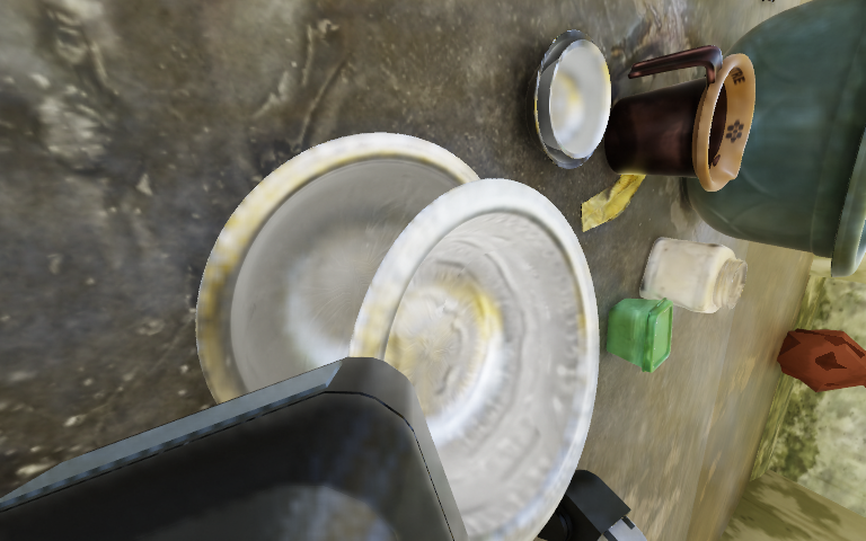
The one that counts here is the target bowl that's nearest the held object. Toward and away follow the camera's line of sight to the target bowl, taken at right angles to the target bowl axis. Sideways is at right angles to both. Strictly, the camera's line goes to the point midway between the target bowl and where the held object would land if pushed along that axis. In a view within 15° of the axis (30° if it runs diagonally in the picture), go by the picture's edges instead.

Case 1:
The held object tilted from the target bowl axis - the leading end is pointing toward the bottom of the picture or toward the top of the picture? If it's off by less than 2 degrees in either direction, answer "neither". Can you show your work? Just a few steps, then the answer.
Leading end at [430, 347]
50 mm back along its center line: [494, 362]
If it were straight, that would be at [487, 387]
The difference has a component of 24.2 px toward the top of the picture
At about 2.02 px/mm, that's 24.2 / 2.02 = 12.0 mm
Its back end leans asin(12.0 / 50) = 14° that way, so its leading end points toward the bottom of the picture
Answer: down

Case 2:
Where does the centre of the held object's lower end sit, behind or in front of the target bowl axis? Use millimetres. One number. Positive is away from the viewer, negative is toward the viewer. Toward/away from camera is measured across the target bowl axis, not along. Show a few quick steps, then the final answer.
Leading end at [430, 347], target bowl at [399, 310]
Gap along the axis ≈ 32.9 mm
Pushed straight in, it lands at [403, 328]
Its miss has a component of 13.2 px away from the viewer
Scale that way ≈ 1.16 px/mm
Offset = 13.2 / 1.16 = 11.4 mm
Answer: 11.4
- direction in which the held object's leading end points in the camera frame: [-0.65, 0.02, 0.76]
